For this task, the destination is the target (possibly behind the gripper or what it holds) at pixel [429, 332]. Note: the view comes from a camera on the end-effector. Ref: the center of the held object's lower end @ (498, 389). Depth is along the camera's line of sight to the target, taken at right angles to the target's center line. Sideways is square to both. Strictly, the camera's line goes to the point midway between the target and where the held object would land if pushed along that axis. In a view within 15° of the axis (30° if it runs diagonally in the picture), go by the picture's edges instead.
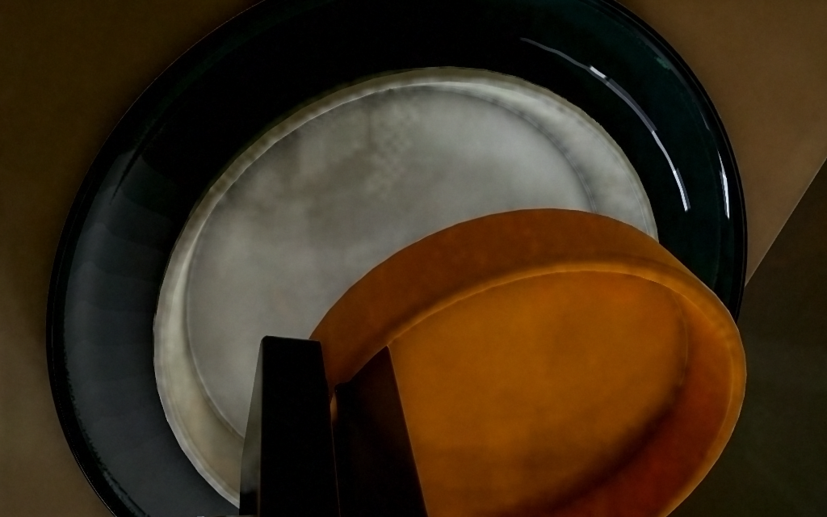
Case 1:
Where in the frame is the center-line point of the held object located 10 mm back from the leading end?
(523, 442)
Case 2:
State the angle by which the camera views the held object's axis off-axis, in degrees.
47
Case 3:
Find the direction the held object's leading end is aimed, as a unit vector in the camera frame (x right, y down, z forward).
[-0.23, -0.56, 0.80]
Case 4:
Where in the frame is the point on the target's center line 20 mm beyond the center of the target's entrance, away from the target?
(466, 390)
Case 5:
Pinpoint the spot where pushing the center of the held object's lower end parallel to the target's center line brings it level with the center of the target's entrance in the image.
(421, 280)
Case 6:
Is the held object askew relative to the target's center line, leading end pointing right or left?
right
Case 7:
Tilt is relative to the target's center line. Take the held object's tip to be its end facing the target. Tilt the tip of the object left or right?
Left
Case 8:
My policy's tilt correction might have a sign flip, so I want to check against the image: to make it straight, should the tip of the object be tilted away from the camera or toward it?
The tip should be tilted away from the camera.
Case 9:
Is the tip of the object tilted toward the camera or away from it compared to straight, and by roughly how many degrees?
Toward the camera, 8°
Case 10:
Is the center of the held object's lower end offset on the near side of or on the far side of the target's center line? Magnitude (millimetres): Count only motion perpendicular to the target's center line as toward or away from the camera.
9.9 mm to the near side
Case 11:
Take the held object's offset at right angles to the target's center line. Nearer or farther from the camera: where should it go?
farther
